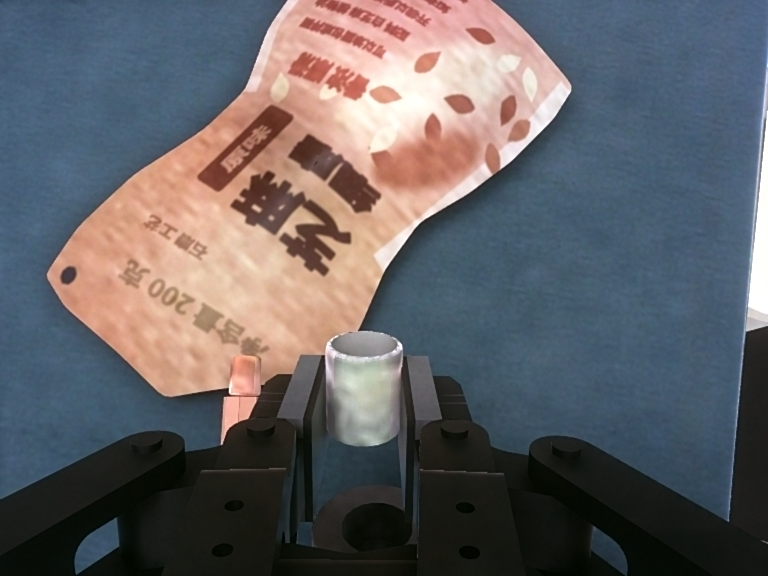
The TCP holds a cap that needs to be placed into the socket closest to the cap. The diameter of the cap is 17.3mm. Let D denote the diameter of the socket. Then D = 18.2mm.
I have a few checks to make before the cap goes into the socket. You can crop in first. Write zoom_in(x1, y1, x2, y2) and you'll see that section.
zoom_in(200, 216, 560, 576)
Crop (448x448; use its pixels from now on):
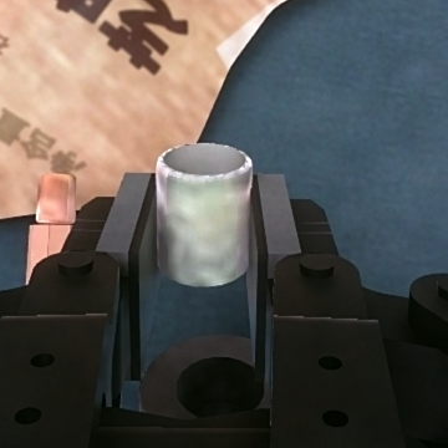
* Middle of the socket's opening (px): (220, 387)
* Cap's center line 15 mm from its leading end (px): (204, 192)
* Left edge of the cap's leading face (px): (156, 264)
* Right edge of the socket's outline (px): (264, 387)
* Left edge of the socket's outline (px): (175, 387)
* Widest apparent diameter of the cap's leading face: 92 px
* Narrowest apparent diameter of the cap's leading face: 46 px
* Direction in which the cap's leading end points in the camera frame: [-0.02, 0.95, 0.30]
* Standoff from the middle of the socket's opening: 32 mm
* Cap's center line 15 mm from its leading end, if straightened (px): (203, 195)
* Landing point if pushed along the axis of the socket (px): (203, 395)
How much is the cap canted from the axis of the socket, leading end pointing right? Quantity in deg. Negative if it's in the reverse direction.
0
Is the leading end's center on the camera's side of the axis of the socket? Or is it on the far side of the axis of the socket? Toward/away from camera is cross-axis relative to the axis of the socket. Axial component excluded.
Camera's side
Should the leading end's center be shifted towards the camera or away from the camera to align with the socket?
Away
